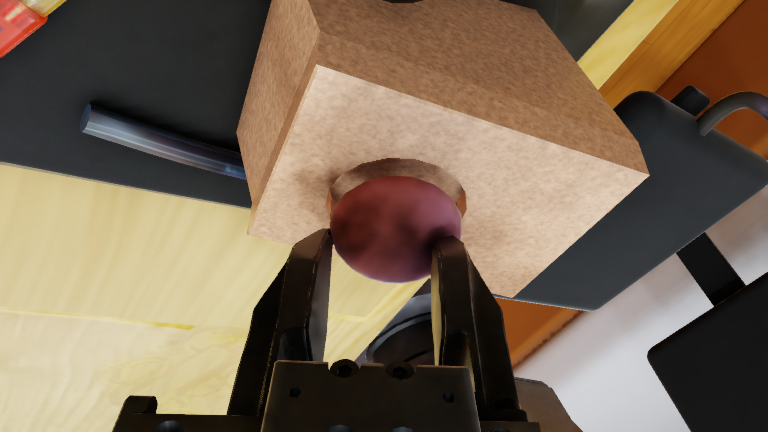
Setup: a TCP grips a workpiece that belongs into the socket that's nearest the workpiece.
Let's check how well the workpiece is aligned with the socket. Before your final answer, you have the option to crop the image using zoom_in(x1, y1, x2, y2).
zoom_in(270, 100, 510, 340)
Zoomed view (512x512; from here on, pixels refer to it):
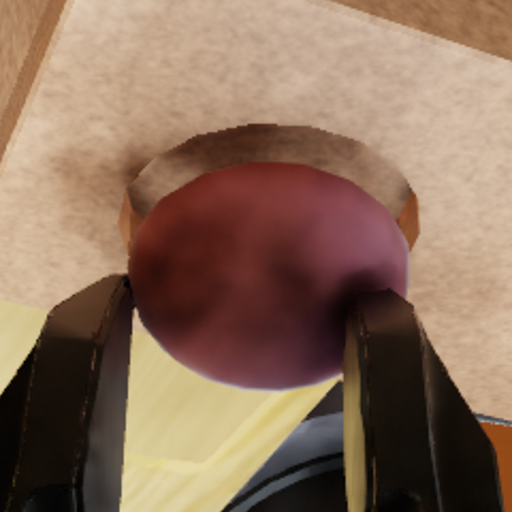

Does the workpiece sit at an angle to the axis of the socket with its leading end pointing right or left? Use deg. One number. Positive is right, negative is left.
0

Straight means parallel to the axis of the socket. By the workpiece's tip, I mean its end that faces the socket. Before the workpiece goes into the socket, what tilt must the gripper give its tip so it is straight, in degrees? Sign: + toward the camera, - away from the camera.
+9°

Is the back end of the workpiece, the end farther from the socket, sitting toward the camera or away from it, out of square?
Toward the camera

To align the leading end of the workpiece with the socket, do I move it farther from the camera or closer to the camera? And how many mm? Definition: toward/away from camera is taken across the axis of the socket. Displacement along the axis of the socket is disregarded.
farther, 3.4 mm

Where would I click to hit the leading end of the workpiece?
(268, 261)

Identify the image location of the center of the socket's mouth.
(269, 228)

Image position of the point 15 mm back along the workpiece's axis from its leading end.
(269, 338)

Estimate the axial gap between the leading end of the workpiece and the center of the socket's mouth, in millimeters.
8.9 mm

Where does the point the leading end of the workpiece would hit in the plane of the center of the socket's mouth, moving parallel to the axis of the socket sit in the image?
(268, 213)
